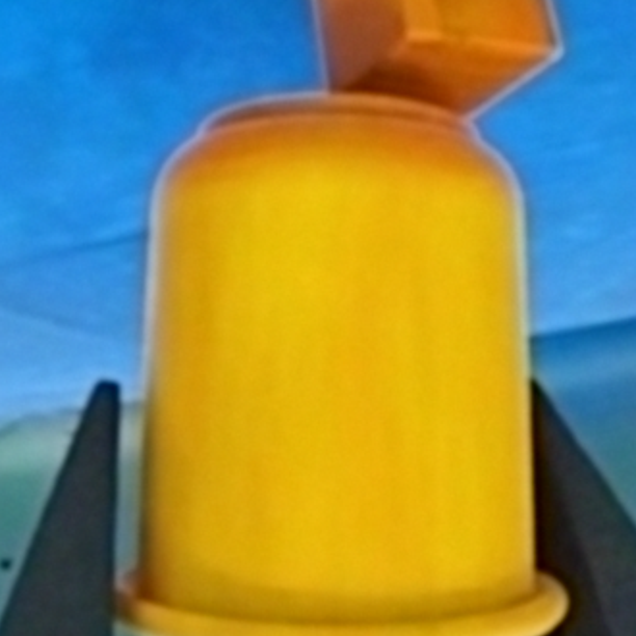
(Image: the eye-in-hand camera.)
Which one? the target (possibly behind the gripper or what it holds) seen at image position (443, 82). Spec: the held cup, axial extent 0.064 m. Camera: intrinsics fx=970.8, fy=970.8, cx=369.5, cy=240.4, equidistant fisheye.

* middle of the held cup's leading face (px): (338, 137)
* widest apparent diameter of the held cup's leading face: 279 px
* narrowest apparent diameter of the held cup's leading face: 78 px
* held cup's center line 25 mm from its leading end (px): (336, 320)
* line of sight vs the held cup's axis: 74°
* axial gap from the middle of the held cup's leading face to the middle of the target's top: 7 mm
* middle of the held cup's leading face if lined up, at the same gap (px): (451, 127)
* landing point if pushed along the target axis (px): (331, 90)
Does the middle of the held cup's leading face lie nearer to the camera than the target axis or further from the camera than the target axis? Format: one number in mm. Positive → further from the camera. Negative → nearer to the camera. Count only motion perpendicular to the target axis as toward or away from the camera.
-4
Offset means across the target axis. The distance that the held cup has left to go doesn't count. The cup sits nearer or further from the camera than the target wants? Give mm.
Nearer, 4 mm.
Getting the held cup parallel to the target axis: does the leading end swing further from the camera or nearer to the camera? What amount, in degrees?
3° further
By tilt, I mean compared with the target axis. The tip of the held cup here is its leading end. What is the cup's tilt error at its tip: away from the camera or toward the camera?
The tip is off by 3° toward the camera.
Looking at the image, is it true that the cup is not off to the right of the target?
Yes
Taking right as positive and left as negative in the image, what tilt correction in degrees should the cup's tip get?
-9°
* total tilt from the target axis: 9°
